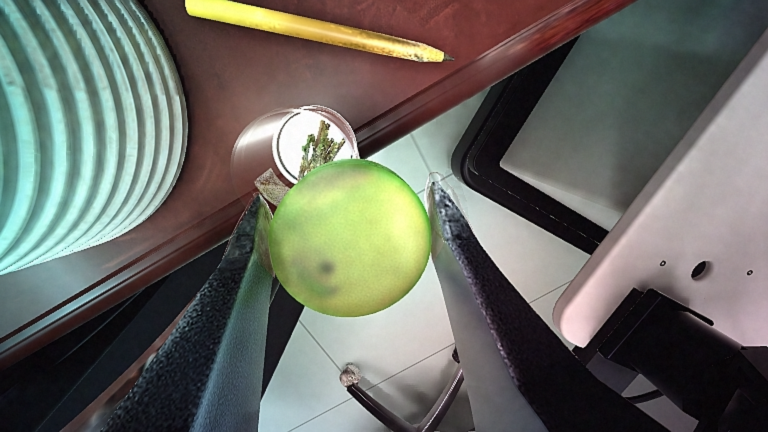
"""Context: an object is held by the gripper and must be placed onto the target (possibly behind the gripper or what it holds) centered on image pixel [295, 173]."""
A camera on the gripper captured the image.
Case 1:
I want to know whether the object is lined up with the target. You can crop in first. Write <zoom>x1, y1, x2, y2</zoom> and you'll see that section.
<zoom>130, 70, 460, 400</zoom>
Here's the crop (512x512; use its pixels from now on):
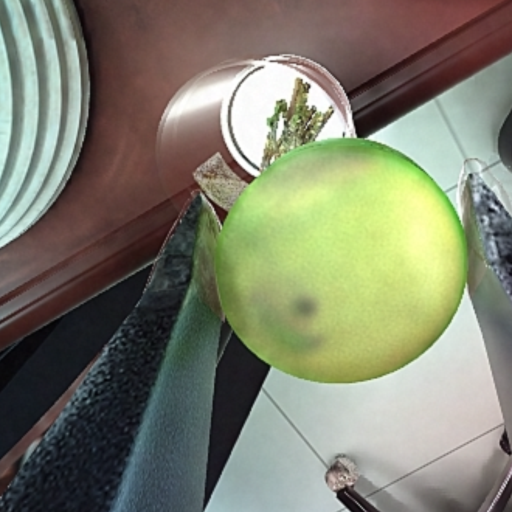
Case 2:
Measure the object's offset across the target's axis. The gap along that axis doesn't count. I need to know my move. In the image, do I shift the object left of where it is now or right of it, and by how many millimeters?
Left of it, 23.2 mm
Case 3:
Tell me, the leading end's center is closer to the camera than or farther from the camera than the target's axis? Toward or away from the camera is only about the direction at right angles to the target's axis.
farther
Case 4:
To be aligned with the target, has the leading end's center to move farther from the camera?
no
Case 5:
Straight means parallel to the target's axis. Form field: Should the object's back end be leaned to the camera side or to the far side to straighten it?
The back end should be leaned 4° to the far side.
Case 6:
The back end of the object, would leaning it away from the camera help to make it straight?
Yes
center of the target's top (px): (257, 161)
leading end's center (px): (345, 246)
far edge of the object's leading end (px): (324, 343)
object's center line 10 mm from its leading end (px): (346, 261)
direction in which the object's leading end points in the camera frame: [-0.12, -0.26, 0.96]
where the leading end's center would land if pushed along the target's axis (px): (344, 231)
